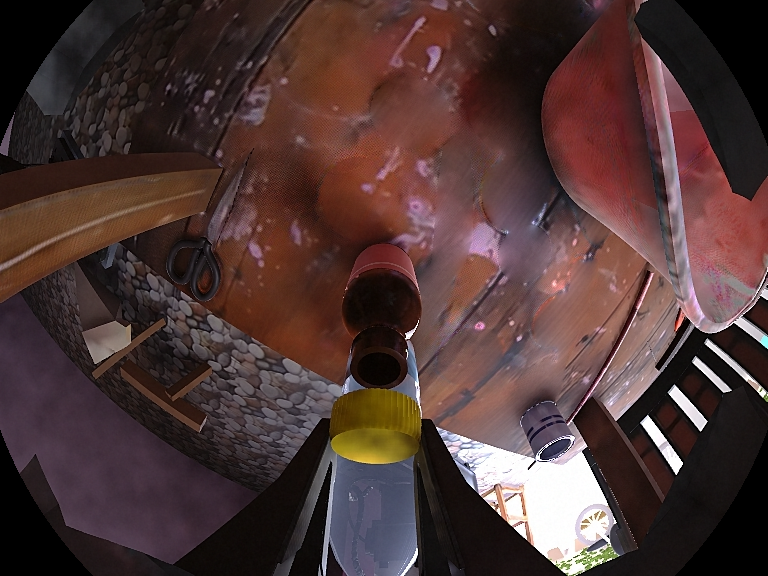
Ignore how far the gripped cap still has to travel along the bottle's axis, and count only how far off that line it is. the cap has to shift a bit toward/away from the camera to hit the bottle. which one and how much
away, 2.1 mm
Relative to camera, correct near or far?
Far
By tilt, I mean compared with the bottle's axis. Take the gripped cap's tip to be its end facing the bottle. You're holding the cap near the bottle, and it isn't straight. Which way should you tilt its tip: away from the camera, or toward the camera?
away
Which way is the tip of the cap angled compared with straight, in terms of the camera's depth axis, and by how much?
Toward the camera, 10°
